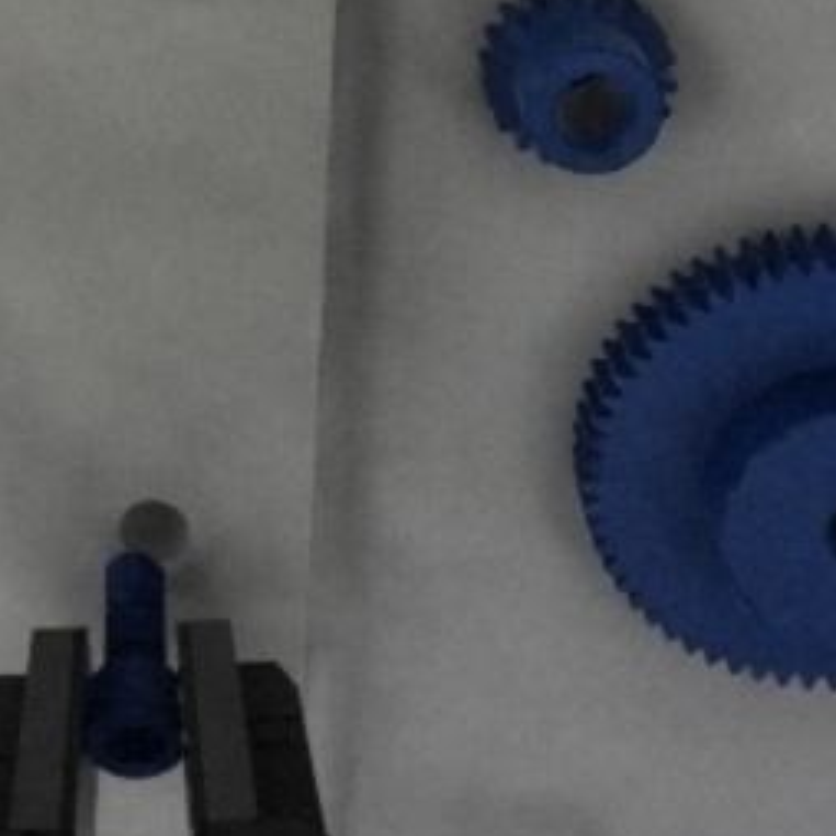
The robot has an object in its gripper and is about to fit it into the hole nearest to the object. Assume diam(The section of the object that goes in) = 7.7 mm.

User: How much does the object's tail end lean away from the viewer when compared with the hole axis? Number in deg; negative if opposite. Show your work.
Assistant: If it were straight, the object would be seen about 36° from end-on
It's seen about 46° from end-on
Its tail end leans 46 - 36 = 10° away from the viewer, so its leading end points toward the viewer
=> 10
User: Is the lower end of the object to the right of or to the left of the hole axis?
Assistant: Left
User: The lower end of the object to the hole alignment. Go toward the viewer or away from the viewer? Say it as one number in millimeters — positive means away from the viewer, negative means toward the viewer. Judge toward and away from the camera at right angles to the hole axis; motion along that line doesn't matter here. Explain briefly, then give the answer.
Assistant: Leading end at (134,572), hole at (154,532)
Gap along the axis ≈ 1.3 mm
Pushed straight in, it lands at (135,566)
Its miss has a component of 36.8 px away from the viewer
Scale that way ≈ 6.51 px/mm
Offset = 36.8 / 6.51 = 5.7 mm
=> -5.7
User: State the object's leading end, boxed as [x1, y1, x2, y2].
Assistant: [104, 549, 165, 593]
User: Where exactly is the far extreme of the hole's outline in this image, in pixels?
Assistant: (149,561)
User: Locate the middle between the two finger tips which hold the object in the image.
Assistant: (135,726)
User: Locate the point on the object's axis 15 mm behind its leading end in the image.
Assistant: (135,665)
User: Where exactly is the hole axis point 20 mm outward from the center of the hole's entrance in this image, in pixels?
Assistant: (137,632)
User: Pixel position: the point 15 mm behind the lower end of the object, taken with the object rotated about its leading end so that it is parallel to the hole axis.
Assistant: (121,647)
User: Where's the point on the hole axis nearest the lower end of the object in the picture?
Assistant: (153,538)
